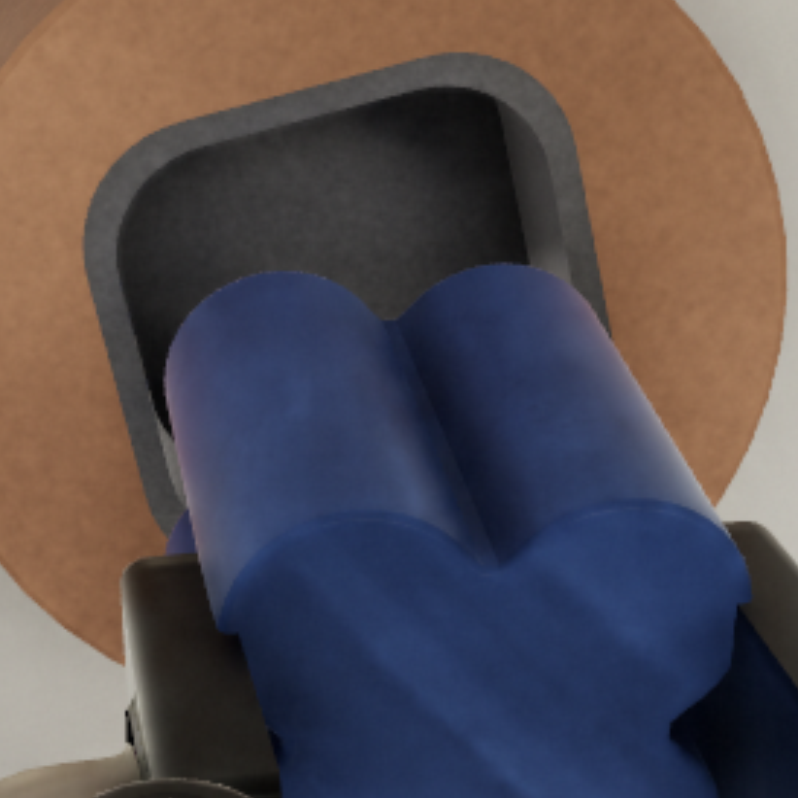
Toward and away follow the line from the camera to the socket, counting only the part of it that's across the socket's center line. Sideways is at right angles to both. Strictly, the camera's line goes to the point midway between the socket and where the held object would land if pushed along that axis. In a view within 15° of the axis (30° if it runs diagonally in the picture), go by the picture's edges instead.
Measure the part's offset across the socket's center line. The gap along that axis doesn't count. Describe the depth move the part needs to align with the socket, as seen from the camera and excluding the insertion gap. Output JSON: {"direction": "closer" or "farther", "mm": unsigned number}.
{"direction": "closer", "mm": 8}
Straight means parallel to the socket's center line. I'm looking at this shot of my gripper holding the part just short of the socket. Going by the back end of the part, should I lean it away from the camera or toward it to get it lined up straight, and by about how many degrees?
Toward the camera, 6°
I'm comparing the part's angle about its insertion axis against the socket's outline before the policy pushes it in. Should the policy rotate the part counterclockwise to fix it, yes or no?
Yes.
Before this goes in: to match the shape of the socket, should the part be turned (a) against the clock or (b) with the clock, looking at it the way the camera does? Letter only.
a
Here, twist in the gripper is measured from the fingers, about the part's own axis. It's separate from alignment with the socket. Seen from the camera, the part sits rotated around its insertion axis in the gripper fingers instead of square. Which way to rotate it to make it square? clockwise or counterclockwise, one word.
counterclockwise
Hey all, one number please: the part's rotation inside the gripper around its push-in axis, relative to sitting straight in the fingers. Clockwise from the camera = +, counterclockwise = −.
2°
